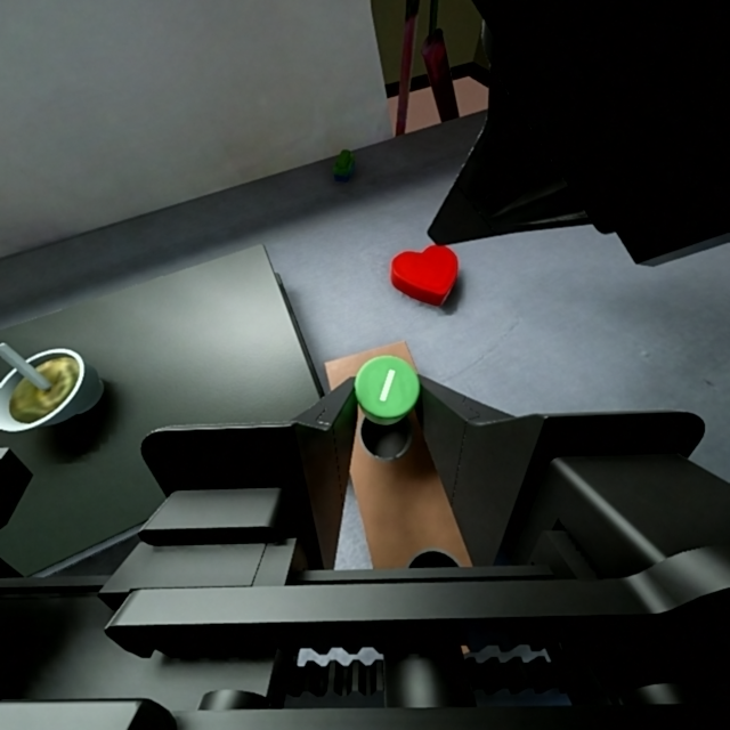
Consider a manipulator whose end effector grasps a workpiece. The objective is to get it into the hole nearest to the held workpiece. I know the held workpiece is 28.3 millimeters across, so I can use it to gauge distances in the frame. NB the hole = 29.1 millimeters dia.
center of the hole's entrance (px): (386, 431)
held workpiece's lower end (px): (384, 398)
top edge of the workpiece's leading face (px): (383, 374)
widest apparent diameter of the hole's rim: 54 px
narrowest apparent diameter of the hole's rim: 51 px
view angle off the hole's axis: 6°
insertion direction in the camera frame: [0.03, 0.37, 0.93]

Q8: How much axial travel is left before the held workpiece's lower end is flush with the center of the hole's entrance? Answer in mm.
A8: Can't tell exactly from nearly end-on: roughly 6 to 20 mm. A side view would help.
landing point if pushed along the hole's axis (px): (383, 402)

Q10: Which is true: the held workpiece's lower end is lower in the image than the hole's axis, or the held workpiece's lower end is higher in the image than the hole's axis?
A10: higher

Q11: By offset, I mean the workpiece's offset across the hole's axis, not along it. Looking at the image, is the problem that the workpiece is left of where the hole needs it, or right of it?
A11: It's left of it.

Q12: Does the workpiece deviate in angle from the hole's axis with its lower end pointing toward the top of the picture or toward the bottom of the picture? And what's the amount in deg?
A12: up, 1°
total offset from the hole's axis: 16.6 mm
